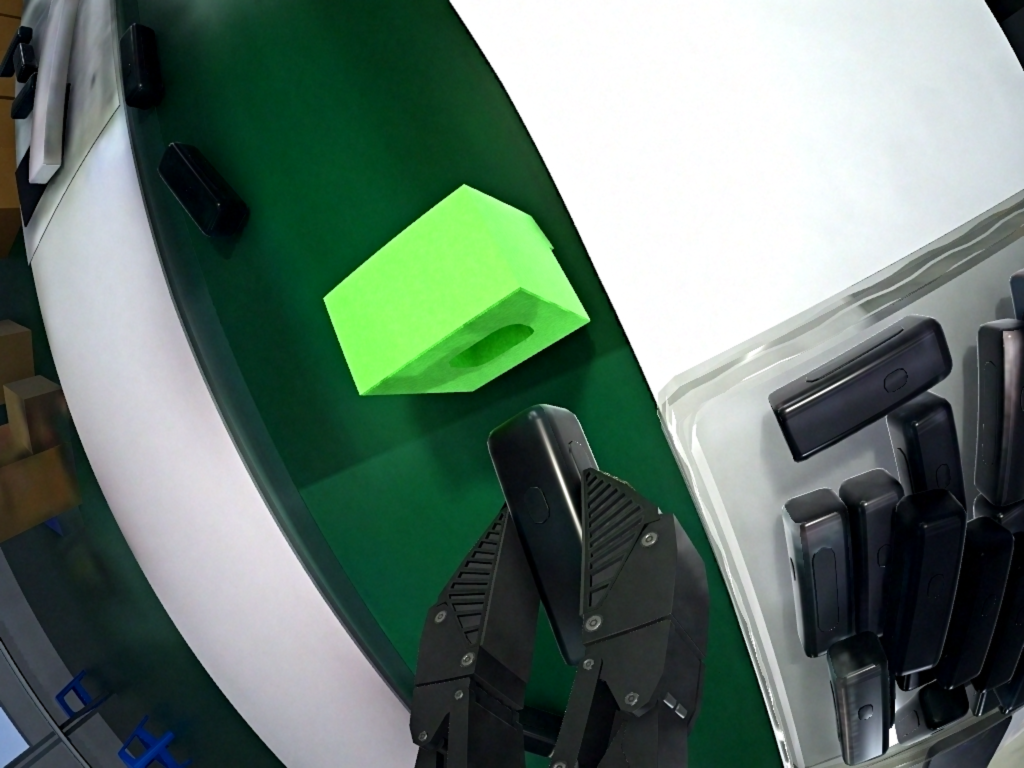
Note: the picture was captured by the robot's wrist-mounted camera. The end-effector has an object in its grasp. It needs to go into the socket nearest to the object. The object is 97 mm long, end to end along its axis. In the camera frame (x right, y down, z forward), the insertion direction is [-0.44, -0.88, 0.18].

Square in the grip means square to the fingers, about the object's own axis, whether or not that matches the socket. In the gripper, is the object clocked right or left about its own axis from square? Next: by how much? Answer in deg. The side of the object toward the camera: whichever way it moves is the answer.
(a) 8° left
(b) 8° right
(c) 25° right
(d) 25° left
a
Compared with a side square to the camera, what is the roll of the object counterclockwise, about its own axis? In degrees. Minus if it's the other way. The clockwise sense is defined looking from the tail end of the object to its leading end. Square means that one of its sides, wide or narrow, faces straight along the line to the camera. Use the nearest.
+30
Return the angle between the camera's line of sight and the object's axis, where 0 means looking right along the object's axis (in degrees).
70°
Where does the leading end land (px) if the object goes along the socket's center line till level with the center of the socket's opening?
(492,347)
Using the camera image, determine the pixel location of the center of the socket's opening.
(492,347)
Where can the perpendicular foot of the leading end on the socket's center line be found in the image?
(528,420)
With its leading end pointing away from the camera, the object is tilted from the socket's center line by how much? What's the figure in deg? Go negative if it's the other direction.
+14
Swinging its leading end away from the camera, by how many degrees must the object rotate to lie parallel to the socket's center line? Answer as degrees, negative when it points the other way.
-14
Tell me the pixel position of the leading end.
(528,420)
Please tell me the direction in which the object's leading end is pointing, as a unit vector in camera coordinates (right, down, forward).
[-0.32, -0.85, 0.42]
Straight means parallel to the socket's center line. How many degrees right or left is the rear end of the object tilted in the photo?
5° left.
